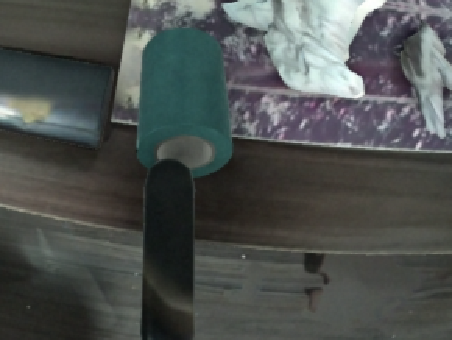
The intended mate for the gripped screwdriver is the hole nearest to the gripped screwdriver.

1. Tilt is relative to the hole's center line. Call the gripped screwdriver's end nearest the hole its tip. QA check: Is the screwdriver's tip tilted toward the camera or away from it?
The tip is tilted 15° toward the camera.
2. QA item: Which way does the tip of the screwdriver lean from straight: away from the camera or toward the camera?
The tip leans 15° toward the camera.
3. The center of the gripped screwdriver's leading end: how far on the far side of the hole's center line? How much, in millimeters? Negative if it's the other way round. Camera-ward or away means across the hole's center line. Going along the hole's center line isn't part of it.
-0.5
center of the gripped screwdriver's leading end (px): (169, 160)
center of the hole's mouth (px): (184, 153)
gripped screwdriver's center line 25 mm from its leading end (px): (169, 225)
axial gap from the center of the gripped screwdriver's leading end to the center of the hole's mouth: 3.2 mm
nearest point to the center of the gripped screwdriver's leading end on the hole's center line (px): (184, 160)
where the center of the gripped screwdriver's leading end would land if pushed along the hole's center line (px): (169, 153)
